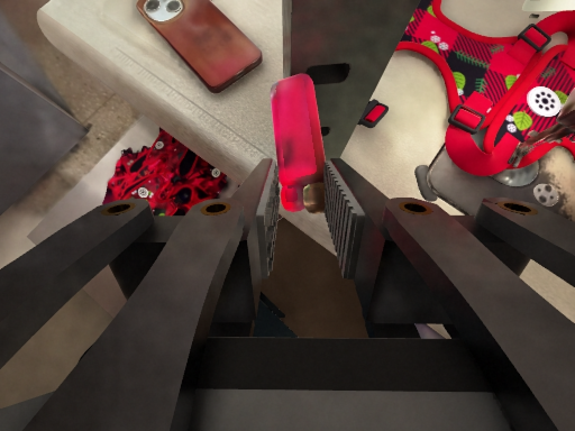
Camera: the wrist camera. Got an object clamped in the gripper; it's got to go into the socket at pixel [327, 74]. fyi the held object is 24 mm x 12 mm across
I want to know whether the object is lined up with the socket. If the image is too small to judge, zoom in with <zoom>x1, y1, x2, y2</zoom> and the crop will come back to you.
<zoom>190, 20, 400, 230</zoom>
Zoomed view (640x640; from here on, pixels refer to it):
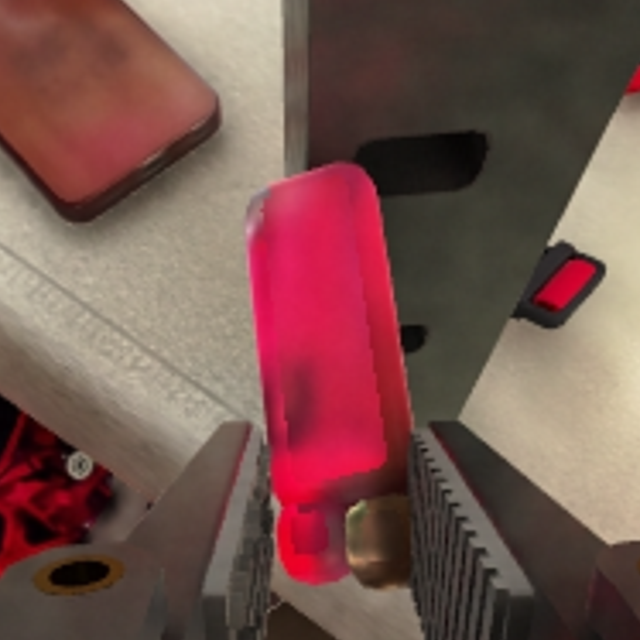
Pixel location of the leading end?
(308, 189)
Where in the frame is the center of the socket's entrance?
(418, 166)
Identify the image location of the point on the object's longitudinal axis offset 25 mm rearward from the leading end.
(324, 312)
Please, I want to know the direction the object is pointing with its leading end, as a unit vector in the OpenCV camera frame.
[-0.11, -0.97, 0.20]
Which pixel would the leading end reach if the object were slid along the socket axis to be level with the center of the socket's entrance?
(304, 164)
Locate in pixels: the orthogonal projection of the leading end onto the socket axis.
(422, 191)
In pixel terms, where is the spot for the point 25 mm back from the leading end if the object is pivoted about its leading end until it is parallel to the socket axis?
(324, 311)
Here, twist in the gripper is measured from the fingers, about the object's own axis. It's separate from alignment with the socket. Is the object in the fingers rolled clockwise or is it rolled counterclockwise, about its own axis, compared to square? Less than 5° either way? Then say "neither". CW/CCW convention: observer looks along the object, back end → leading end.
counterclockwise
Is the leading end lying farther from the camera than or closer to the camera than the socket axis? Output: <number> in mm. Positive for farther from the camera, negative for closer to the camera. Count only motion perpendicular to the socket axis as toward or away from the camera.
-8
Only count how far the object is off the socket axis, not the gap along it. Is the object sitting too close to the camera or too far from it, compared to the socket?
Too close
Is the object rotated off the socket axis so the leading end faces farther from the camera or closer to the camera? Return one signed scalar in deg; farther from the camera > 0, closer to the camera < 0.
-1
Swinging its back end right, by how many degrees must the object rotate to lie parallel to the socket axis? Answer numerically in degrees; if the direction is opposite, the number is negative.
0
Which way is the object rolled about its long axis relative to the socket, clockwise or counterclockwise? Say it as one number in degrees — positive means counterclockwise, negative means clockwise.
+16
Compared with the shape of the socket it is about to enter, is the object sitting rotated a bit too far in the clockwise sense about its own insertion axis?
No
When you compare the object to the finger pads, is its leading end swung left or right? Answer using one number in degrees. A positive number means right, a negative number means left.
-6
